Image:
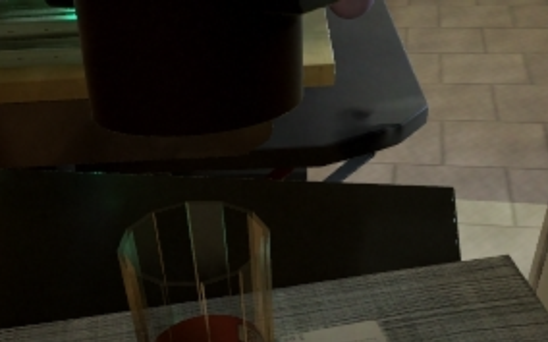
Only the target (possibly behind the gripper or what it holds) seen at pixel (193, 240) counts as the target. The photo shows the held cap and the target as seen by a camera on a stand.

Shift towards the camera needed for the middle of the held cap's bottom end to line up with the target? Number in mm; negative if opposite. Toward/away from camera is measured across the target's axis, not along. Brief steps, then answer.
Lower end at [198, 103], target at [193, 240]
Gap along the axis ≈ 32.0 mm
Pushed straight on, it lands at [214, 248]
Its miss has a component of 10.6 px towards the camera
Scale that way ≈ 2.62 px/mm
Offset = 10.6 / 2.62 = 4.0 mm
Final answer: -4.0
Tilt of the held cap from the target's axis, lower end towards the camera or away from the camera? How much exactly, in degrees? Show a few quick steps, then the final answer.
If it were straight, the held cap would be seen about 67° from end-on
It's seen about 75° from end-on
Its top leans 75 - 67 = 8° away from the camera, so its lower end points towards the camera
Final answer: Towards, 8°
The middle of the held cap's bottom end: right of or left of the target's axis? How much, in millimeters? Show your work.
Lower end at [198, 103], target at [193, 240]
Gap along the axis ≈ 32.0 mm
Pushed straight on, it lands at [214, 248]
Its miss has a component of 19.8 px right
Scale that way ≈ 4.65 px/mm
Offset = 19.8 / 4.65 = 4.3 mm
Final answer: Right, 4.3 mm
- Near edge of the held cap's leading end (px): [203, 135]
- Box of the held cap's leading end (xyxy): [91, 77, 303, 138]
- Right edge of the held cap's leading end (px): [303, 92]
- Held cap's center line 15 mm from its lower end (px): [188, 14]
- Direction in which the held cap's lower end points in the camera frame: [0.07, 0.84, 0.53]
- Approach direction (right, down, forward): [0.06, 0.76, 0.64]
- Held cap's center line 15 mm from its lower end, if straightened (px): [188, 17]
